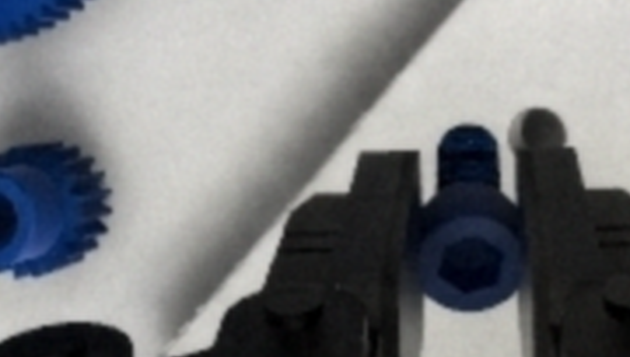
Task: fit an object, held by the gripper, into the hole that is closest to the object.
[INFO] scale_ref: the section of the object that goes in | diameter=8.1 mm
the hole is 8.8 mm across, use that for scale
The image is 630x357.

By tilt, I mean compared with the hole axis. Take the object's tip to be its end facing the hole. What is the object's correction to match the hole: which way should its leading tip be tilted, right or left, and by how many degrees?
Right, 11 degrees
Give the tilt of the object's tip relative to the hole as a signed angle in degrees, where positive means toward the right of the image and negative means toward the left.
-11°
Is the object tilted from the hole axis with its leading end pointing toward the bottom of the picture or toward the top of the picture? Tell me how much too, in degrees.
Up, 22°
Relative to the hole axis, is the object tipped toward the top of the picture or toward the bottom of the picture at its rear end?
Down
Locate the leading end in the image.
(467, 150)
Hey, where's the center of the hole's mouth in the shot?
(536, 136)
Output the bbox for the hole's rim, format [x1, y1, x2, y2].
[507, 106, 564, 165]
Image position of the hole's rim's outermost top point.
(536, 106)
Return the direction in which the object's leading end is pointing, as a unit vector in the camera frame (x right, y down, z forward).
[-0.02, -0.32, 0.95]
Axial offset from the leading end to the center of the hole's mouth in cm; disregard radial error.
Hard to tell when looking along the axis: probably 2.2 to 4.4 cm. A look from the side would settle it.
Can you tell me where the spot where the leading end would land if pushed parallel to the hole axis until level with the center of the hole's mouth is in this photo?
(508, 133)
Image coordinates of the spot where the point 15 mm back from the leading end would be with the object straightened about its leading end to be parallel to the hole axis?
(443, 160)
